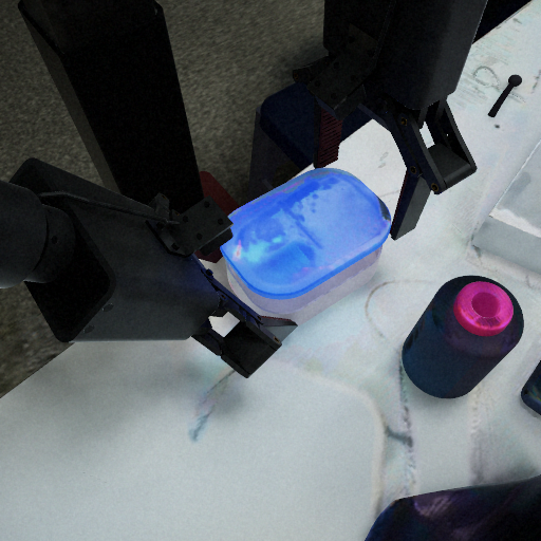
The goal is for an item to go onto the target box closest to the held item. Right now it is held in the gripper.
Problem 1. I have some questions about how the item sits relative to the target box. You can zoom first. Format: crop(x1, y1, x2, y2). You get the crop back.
crop(160, 110, 440, 390)
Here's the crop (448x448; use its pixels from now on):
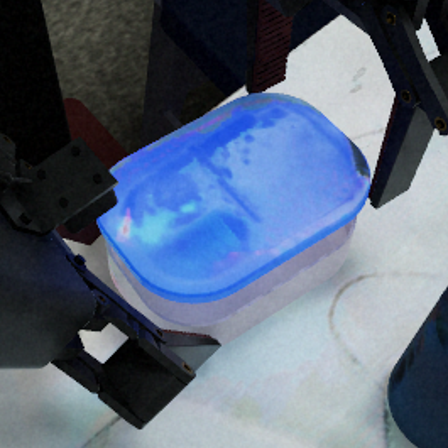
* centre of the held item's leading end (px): (232, 193)
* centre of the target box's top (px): (231, 219)
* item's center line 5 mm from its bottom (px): (232, 186)
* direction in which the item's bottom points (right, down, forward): [0.06, 0.55, 0.83]
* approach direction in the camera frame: [0.02, 0.48, 0.88]
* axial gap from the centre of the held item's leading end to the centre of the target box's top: 0.025 m
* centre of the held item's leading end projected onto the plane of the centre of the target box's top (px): (230, 218)
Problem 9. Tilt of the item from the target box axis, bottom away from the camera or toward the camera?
toward
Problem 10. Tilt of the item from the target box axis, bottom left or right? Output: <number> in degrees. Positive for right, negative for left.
2.6
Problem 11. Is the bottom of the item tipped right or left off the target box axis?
right
